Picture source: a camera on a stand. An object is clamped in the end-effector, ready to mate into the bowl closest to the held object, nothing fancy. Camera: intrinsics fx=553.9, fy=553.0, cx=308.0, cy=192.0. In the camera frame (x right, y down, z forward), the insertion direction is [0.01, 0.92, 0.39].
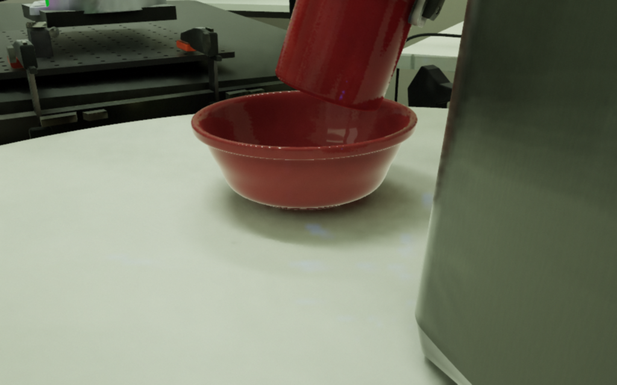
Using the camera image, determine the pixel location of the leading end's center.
(326, 92)
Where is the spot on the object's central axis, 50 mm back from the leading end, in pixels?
(349, 24)
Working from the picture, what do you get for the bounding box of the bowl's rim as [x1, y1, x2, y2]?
[197, 91, 411, 146]
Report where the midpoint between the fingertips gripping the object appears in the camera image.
(408, 23)
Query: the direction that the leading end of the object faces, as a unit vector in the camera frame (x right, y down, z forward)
[-0.32, 0.89, 0.33]
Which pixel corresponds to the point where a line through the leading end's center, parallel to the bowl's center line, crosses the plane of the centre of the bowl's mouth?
(326, 113)
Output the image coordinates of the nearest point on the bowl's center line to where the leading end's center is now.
(303, 93)
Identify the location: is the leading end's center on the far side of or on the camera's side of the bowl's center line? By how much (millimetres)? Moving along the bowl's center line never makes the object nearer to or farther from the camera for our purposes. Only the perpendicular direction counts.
Unclear from this view: probably between 2 mm to the camera's side and 10 mm to the far side. A closer look or another angle would help.
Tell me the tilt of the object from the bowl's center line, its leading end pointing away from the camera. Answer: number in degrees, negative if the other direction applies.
-3
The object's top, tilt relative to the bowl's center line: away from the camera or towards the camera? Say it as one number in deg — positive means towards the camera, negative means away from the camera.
-3
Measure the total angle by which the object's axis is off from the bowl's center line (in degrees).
19°
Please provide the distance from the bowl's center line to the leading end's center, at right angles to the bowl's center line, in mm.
16 mm
